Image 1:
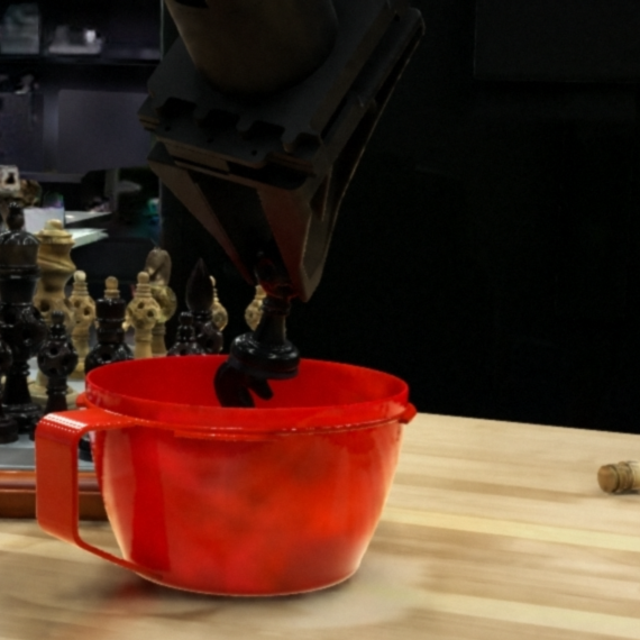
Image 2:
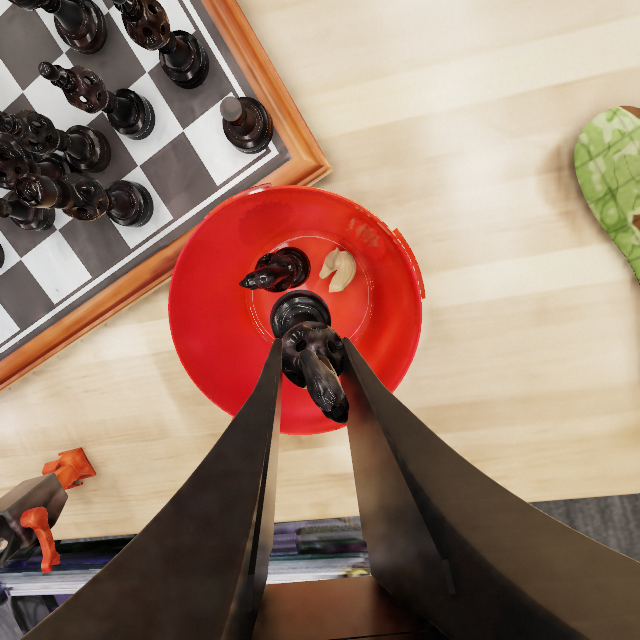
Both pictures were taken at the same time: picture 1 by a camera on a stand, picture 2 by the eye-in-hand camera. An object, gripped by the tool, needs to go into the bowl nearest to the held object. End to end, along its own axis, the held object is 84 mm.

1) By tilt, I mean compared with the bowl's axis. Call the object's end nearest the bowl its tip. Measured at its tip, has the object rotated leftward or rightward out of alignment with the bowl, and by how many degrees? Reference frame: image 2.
Leftward, 14°
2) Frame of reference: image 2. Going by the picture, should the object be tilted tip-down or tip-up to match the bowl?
tip-down
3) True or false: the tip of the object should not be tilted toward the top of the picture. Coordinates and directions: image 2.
True
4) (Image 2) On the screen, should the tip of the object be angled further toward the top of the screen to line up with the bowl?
No
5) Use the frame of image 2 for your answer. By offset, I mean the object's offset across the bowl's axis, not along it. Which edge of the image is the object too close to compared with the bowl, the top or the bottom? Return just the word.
top
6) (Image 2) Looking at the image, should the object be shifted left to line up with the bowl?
Yes
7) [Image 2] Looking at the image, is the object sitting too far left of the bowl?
No
